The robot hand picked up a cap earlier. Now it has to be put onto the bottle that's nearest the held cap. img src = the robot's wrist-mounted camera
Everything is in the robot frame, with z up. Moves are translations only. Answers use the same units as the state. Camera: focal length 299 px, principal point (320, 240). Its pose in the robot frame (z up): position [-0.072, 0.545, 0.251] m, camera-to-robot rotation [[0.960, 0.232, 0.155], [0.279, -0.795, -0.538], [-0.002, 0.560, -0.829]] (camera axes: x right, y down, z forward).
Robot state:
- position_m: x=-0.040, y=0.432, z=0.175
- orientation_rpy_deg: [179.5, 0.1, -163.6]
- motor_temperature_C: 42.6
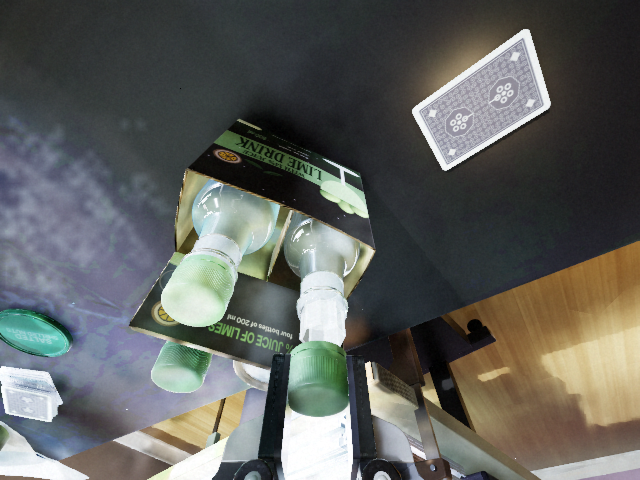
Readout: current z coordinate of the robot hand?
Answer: 0.175 m
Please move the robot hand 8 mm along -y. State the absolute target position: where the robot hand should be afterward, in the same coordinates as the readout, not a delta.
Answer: x=-0.040, y=0.424, z=0.175
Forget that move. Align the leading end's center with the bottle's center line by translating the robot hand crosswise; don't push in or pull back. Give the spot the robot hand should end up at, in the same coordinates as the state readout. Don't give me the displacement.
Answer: x=-0.039, y=0.436, z=0.175
